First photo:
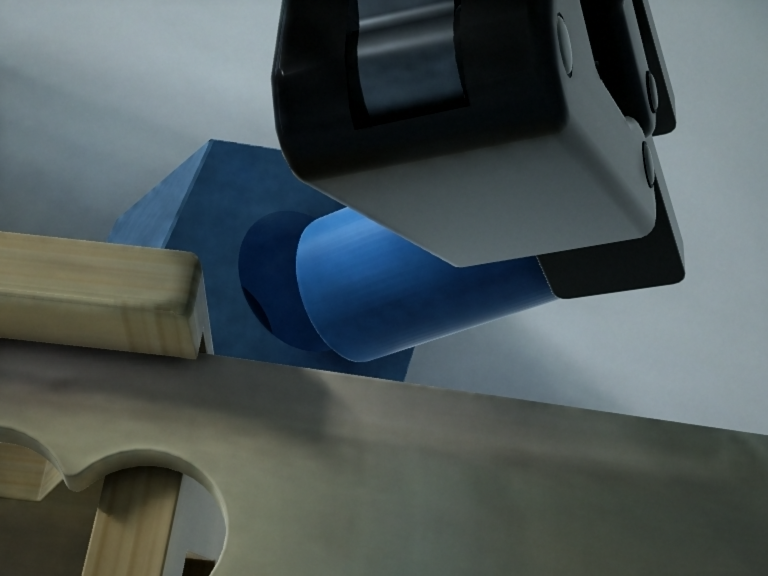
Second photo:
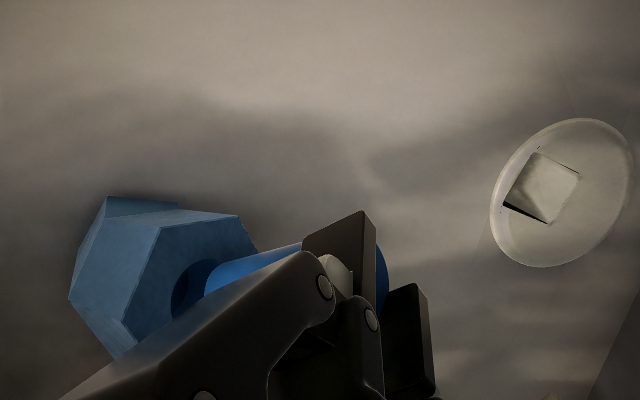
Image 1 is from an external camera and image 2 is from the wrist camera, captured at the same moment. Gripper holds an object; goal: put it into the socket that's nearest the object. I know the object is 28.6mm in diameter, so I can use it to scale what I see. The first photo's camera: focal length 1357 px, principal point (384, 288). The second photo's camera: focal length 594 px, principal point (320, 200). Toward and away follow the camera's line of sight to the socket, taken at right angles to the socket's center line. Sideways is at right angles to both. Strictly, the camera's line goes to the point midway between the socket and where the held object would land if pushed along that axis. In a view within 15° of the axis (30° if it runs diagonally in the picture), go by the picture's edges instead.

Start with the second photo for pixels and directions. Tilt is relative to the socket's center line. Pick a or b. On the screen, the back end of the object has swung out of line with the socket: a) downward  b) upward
b

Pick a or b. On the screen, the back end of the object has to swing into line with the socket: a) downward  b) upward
a

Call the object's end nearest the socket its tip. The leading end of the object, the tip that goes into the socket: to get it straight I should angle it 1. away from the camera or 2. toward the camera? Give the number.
1

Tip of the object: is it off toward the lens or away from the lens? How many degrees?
Toward the lens, 2°

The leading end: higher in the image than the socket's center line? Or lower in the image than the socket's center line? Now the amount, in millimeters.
1.6 mm higher

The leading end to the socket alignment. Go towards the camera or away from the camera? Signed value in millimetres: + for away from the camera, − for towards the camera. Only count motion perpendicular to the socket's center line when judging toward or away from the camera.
-5.3
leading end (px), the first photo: (339, 291)
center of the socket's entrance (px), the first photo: (303, 280)
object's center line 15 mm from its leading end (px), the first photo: (404, 267)
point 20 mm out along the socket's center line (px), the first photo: (362, 242)
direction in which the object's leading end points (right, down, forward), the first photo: [-0.82, 0.29, 0.50]
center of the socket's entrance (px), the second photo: (206, 299)
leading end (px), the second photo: (232, 301)
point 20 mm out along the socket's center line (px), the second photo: (240, 308)
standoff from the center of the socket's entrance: 8.3 mm
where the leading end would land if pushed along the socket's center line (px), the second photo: (218, 298)
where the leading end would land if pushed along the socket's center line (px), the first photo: (315, 305)
